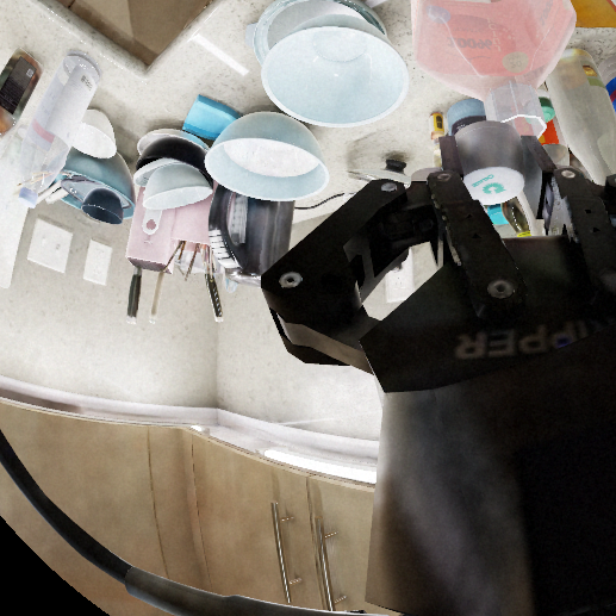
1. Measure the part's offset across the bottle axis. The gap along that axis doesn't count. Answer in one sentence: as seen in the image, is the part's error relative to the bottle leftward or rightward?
Its error is leftward.

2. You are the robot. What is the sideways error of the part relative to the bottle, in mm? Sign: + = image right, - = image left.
-16.2 mm

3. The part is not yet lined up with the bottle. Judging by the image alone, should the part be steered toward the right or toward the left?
Toward the right

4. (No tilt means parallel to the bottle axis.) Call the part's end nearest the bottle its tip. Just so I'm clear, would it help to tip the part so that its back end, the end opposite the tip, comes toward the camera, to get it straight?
No
